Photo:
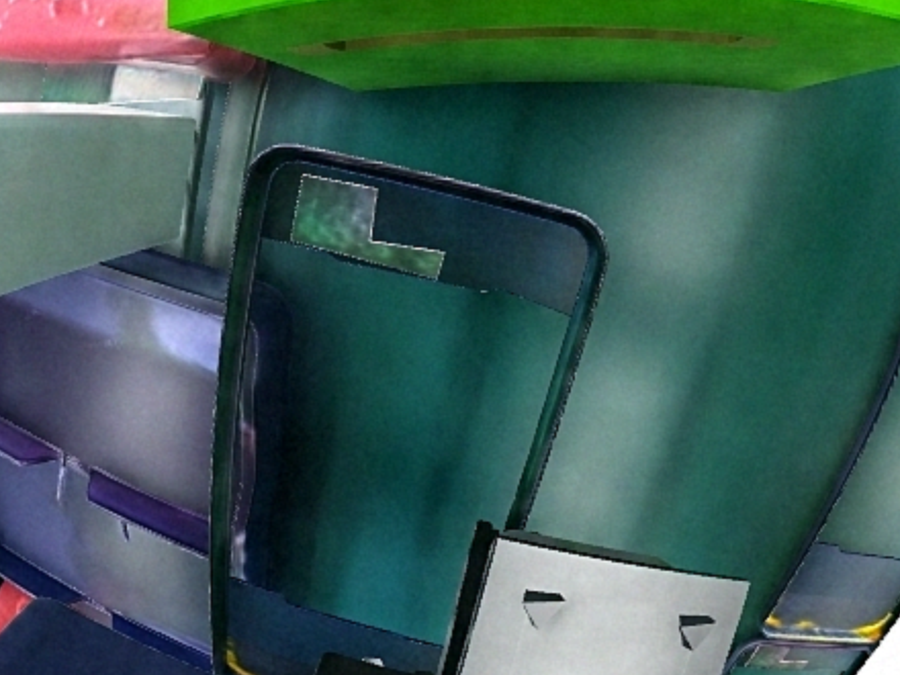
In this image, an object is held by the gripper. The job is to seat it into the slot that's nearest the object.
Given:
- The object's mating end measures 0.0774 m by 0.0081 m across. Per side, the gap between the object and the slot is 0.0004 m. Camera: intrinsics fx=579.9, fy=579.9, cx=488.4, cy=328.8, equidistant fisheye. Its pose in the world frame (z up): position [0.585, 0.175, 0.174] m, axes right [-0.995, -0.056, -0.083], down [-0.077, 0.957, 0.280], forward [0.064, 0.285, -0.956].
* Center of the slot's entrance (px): (533, 32)
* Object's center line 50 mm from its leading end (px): (381, 400)
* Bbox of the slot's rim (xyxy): [321, 36, 744, 51]
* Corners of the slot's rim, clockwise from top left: (321, 43), (744, 36), (729, 45), (336, 51)
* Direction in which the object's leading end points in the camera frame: [0.24, -0.94, -0.24]
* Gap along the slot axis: 26.3 mm
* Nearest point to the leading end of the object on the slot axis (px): (536, 171)
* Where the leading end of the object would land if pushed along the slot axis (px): (427, 46)
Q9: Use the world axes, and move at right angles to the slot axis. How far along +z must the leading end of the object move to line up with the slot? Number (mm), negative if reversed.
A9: 7.7
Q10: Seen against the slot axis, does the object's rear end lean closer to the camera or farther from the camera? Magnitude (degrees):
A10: Closer, 1 deg
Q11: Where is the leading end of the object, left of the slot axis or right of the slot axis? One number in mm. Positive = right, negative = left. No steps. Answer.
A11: -20.2
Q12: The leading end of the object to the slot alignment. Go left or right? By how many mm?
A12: Right, 20.2 mm
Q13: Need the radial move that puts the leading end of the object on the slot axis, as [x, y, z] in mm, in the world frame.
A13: [-21.0, -1.7, 7.7]
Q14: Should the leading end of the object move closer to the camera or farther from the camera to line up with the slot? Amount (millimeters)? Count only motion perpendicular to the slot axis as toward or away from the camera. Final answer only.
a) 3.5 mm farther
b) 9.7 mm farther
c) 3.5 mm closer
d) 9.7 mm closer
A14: d
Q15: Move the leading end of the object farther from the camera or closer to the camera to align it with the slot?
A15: Closer
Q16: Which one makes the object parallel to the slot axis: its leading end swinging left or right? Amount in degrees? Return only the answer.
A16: Left, 16 deg
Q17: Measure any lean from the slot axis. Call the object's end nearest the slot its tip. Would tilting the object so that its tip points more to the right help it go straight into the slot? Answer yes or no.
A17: no
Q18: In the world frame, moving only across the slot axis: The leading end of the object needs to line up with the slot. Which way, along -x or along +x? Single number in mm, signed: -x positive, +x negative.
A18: 21.0
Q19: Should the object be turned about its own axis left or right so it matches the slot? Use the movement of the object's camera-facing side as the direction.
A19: Left
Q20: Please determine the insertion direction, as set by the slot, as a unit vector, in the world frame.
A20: [0.08, -1.00, 0.00]
